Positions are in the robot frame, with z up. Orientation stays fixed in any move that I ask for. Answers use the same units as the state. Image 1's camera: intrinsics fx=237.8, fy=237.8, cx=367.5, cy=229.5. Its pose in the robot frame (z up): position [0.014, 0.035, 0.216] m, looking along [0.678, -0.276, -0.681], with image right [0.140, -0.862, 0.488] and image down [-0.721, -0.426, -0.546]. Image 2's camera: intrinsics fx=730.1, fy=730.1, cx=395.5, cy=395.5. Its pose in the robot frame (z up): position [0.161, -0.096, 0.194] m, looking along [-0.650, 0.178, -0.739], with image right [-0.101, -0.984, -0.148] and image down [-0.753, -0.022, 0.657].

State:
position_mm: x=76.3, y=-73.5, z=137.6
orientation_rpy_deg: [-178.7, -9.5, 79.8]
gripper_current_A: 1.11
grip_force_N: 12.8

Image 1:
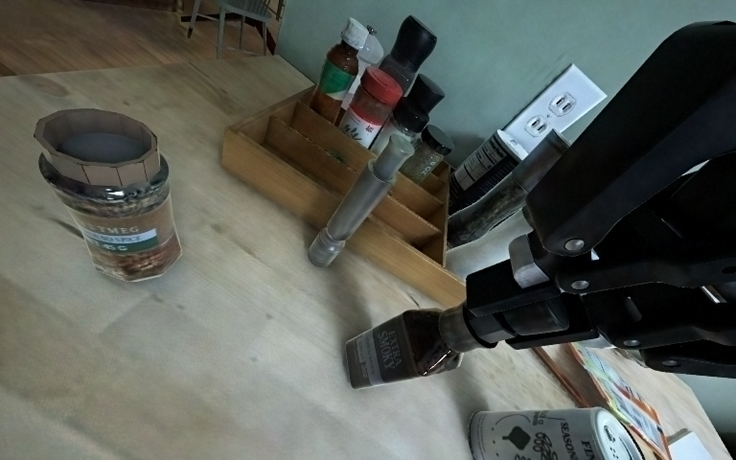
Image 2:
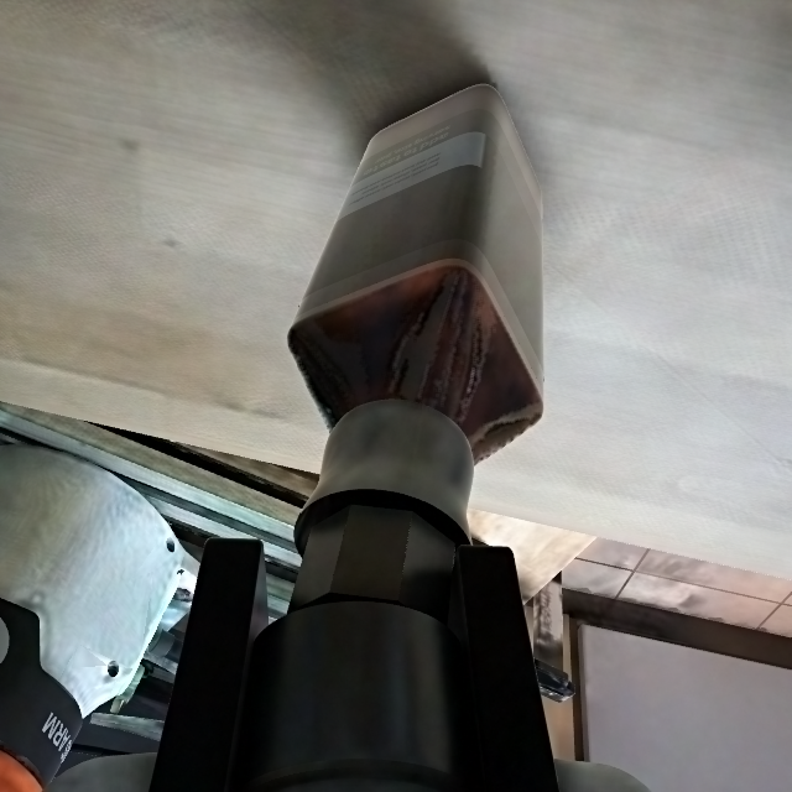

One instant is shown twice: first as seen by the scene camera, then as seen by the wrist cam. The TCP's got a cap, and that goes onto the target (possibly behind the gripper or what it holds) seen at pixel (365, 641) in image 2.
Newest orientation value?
[-178.7, -9.5, 79.8]
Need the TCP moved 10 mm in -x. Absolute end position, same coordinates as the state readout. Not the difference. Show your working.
Now at x=76.3, y=-73.5, z=137.6
Move by x=-10.0, y=0.0, z=0.0
x: 76.3 - 10.0 = 66.3
y: -73.5 + 0.0 = -73.5
z: 137.6 + 0.0 = 137.6
Final answer: x=66.3, y=-73.5, z=137.6
